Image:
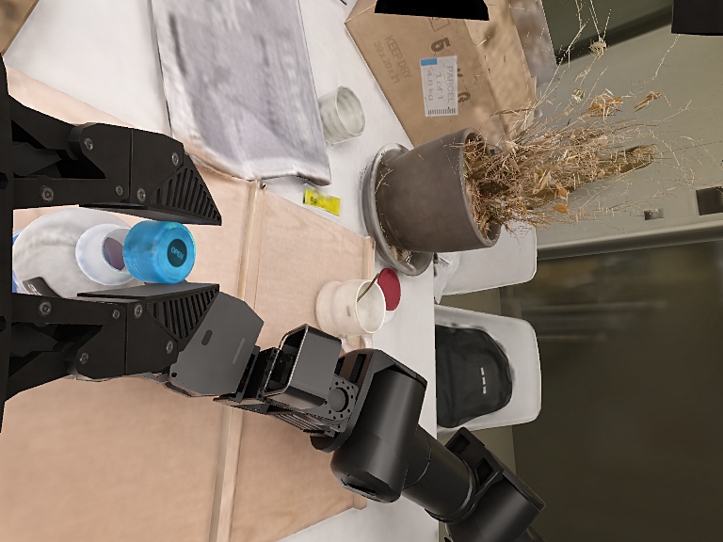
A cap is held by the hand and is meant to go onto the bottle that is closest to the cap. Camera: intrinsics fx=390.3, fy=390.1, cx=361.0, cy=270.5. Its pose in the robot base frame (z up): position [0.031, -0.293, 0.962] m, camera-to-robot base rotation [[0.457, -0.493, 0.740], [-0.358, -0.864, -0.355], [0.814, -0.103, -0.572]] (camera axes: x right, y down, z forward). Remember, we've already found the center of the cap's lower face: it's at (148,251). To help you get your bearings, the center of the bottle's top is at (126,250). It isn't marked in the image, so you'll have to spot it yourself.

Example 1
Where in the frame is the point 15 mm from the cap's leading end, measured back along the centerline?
(173,252)

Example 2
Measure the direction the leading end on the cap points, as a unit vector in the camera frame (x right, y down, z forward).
[-0.97, -0.06, 0.24]

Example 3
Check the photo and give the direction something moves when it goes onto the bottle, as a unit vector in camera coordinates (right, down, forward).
[-0.81, 0.10, 0.57]

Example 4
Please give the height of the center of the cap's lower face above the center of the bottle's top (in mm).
15.9 mm

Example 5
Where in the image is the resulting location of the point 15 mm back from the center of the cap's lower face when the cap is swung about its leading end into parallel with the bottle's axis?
(164,247)

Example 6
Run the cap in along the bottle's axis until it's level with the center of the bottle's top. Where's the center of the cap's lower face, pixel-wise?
(132,255)

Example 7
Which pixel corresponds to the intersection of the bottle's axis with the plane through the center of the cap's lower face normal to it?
(141,246)

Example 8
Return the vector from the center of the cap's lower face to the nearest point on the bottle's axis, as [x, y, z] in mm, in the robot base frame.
[-1.7, 3.6, 0.0]

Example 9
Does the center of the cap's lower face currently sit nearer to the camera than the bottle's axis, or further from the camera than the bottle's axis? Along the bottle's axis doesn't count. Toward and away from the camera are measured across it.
further

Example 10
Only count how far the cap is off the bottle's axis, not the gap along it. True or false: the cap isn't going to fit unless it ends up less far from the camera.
True

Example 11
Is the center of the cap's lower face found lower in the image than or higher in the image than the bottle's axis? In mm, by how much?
lower, 3.1 mm

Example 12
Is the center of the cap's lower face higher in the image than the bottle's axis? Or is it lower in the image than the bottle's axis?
lower

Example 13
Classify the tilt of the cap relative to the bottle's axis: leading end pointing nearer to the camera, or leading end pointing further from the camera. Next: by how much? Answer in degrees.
nearer, 18°

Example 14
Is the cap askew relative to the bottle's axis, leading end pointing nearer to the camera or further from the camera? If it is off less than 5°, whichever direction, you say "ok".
nearer

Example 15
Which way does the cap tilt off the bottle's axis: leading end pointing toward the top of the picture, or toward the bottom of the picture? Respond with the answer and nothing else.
up

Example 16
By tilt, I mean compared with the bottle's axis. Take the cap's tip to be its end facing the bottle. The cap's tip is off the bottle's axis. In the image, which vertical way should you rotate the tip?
Down

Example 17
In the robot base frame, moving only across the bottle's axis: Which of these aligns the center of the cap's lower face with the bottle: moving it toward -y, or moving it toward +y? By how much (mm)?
+y, 3.6 mm

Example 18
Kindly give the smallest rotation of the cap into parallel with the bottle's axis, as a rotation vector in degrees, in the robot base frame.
[-19, -14, 0]

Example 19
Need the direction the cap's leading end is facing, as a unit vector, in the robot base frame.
[-0.24, 0.32, -0.92]
